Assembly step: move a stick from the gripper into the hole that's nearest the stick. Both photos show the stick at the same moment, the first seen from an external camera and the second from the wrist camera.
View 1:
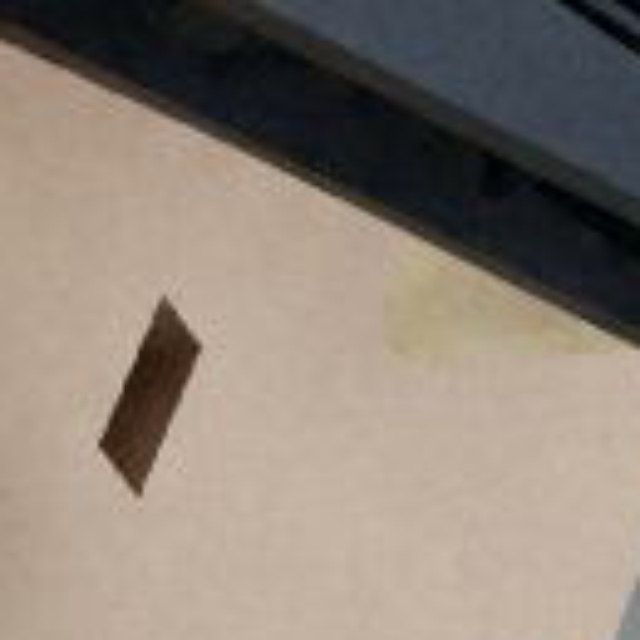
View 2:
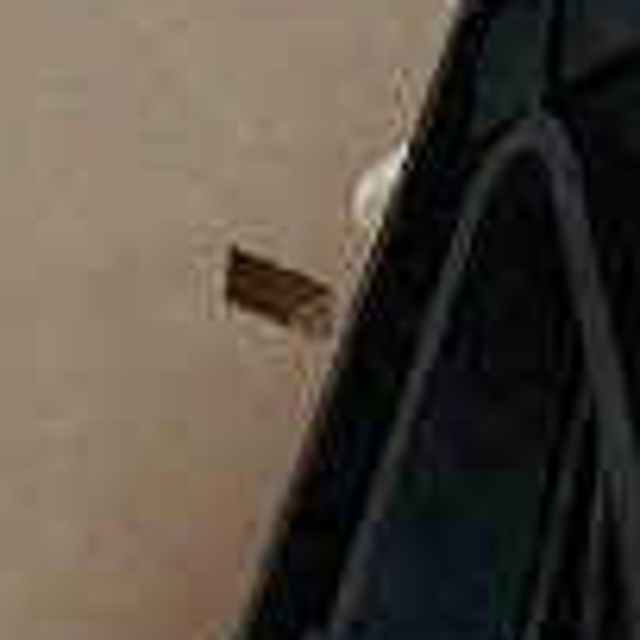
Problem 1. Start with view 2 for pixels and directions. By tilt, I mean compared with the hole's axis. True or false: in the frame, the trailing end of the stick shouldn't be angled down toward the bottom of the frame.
False
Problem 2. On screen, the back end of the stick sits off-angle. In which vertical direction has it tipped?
Up
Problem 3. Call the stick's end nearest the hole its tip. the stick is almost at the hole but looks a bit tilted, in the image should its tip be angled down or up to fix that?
its tip should be angled up.
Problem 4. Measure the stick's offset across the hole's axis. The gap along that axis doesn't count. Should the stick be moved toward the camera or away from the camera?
away from the camera
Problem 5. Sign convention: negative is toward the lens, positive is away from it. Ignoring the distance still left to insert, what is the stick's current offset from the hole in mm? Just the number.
-3
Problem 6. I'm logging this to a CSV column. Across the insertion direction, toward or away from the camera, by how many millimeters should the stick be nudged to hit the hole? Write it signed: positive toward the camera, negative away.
-3
